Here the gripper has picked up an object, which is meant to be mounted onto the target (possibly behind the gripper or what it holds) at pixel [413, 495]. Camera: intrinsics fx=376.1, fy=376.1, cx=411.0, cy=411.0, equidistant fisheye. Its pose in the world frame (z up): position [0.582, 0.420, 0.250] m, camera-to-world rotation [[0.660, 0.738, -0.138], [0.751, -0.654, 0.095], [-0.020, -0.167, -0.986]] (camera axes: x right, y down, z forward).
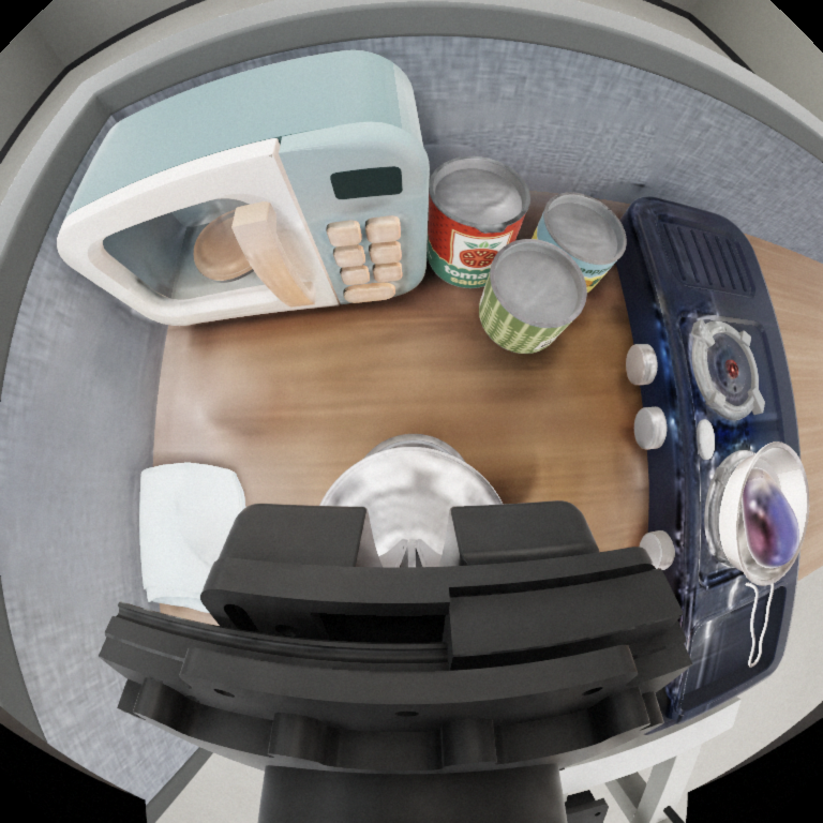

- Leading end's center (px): (412, 547)
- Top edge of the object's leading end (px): (413, 446)
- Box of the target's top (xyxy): [350, 433, 475, 557]
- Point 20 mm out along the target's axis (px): (412, 498)
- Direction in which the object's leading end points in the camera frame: [-0.01, 0.07, 1.00]
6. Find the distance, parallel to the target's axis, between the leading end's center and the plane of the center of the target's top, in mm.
Hard to tell when looking along the axis: probably 13 to 34 mm. A side view would help.
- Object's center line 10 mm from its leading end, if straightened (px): (412, 551)
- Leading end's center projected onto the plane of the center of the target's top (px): (413, 540)
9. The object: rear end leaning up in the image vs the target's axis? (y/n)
No
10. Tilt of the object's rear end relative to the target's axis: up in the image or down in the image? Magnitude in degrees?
6° down
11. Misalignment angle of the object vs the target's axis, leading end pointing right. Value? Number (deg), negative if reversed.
-2
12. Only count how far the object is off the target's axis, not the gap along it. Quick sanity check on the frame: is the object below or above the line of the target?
Below
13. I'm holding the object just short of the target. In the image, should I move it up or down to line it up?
up
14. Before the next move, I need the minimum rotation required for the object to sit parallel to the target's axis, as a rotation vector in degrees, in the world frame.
[-3, -5, 0]
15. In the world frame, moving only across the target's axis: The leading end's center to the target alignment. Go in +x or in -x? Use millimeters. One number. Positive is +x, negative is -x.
-18.1
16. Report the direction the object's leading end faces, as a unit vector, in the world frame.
[-0.09, 0.05, -0.99]
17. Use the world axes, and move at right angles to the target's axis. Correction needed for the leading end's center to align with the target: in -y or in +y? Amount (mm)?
15.6 mm +y
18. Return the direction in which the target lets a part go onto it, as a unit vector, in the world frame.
[0.00, 0.00, -1.00]
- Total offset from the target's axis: 23.9 mm
